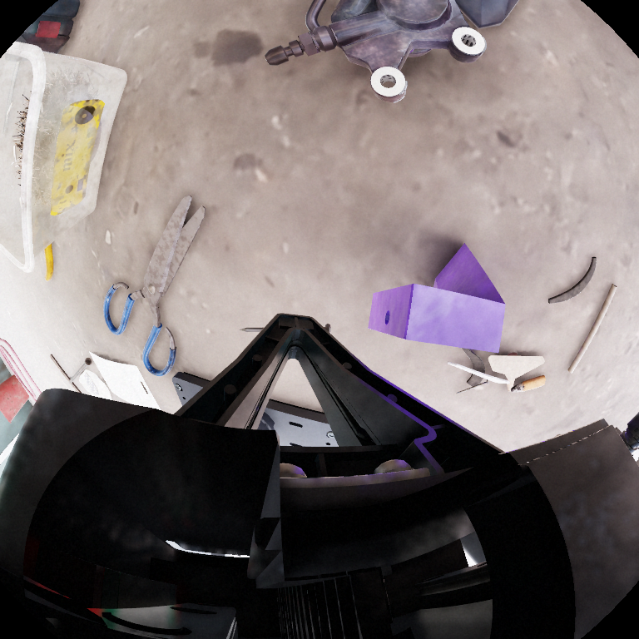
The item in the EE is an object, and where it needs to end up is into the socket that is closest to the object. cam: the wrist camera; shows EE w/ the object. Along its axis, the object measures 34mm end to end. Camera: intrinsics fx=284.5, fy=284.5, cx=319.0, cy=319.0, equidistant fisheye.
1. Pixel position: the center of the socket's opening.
[387, 317]
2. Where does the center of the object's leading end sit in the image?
[328, 329]
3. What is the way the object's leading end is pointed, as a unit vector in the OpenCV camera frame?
[0.92, 0.00, 0.39]
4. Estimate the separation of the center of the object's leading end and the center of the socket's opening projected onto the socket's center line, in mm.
22 mm
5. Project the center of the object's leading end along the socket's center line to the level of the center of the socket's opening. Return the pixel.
[384, 337]
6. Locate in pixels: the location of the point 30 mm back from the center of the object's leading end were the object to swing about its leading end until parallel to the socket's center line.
[251, 317]
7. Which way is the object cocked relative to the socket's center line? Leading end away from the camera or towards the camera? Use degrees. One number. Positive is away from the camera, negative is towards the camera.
+21
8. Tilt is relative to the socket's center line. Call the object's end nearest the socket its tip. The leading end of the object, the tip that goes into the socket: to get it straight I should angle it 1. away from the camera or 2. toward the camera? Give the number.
2
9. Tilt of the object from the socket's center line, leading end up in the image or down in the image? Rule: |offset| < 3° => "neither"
Up
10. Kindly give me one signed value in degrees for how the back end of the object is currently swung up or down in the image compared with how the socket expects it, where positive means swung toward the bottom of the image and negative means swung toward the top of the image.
+8°
